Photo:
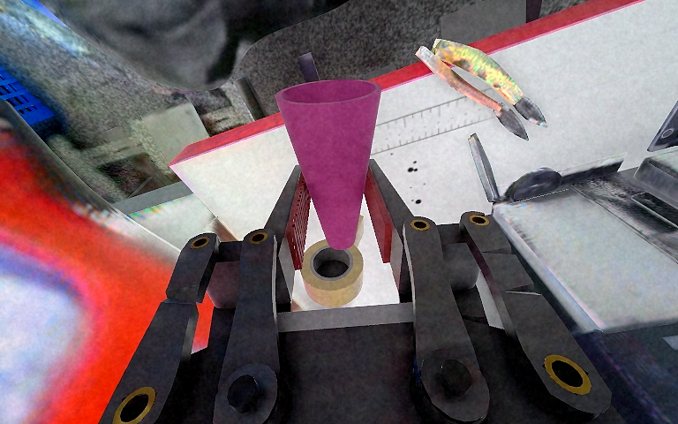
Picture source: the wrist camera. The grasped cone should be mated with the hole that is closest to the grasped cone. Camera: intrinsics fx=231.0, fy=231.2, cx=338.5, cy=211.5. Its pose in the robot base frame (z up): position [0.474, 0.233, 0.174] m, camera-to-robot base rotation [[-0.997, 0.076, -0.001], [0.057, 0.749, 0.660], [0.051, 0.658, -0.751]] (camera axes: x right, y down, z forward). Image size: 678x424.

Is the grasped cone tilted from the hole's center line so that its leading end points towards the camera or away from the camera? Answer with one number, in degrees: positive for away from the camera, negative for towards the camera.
-2

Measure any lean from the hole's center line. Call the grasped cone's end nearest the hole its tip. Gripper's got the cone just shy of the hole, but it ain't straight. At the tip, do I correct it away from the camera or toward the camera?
Away

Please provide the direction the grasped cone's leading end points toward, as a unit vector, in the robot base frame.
[-0.02, 1.00, 0.04]

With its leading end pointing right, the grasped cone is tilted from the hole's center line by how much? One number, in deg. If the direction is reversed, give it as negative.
1

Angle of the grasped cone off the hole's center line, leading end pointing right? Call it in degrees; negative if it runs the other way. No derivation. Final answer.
1

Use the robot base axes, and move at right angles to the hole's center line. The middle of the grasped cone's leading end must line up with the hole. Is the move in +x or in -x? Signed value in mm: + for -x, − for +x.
-9

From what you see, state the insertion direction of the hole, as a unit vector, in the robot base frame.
[0.00, 1.00, 0.00]

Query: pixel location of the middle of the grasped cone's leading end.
[341, 239]

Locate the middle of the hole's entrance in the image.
[331, 261]

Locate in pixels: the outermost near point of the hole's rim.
[332, 277]

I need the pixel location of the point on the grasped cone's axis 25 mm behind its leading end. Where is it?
[338, 213]

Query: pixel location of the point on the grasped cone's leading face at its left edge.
[326, 240]

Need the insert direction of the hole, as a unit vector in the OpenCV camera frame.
[0.06, 0.75, 0.66]

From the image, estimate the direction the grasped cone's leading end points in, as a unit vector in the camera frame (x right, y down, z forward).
[0.07, 0.77, 0.63]

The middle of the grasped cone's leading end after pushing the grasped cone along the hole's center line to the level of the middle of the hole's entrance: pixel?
[342, 260]

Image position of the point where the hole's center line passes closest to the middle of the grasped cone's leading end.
[328, 239]
